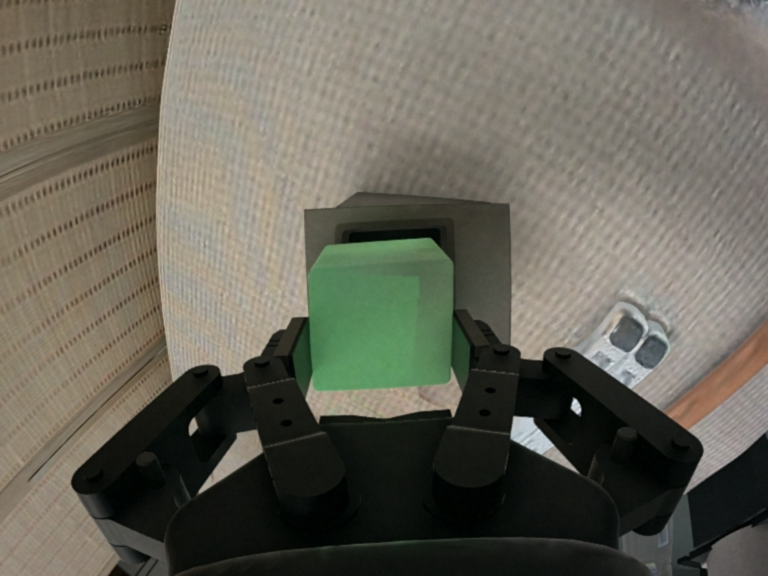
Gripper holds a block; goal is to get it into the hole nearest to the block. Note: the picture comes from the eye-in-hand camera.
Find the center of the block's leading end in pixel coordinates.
(377, 292)
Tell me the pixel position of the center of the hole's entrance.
(392, 278)
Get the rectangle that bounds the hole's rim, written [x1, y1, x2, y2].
[335, 224, 448, 330]
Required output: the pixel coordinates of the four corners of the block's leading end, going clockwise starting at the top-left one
(316, 243), (433, 237), (433, 336), (326, 342)
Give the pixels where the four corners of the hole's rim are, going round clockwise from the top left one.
(335, 228), (446, 224), (448, 327), (340, 330)
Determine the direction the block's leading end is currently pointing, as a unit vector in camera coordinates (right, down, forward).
[-0.04, -0.29, 0.96]
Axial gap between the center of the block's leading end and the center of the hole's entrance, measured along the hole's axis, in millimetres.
Can't tell exactly when looking along the axis: about 0 to 18 mm. A side view would settle it.
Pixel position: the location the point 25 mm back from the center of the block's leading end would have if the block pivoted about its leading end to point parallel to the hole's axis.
(374, 298)
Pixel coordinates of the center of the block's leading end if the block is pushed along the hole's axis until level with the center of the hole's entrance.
(378, 290)
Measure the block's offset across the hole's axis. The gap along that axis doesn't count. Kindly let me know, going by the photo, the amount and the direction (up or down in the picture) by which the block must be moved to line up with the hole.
Up, 6.4 mm
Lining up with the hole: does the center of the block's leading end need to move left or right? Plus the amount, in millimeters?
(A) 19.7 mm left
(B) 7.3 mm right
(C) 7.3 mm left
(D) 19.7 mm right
B
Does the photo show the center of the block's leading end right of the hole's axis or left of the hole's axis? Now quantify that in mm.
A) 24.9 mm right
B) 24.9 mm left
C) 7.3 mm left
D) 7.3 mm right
C
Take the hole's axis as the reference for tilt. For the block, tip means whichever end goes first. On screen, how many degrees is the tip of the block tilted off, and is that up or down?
11°, up
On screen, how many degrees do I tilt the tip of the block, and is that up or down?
11°, down
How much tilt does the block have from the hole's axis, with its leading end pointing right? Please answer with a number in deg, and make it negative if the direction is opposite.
-4
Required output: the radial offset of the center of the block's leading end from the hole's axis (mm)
9.7 mm
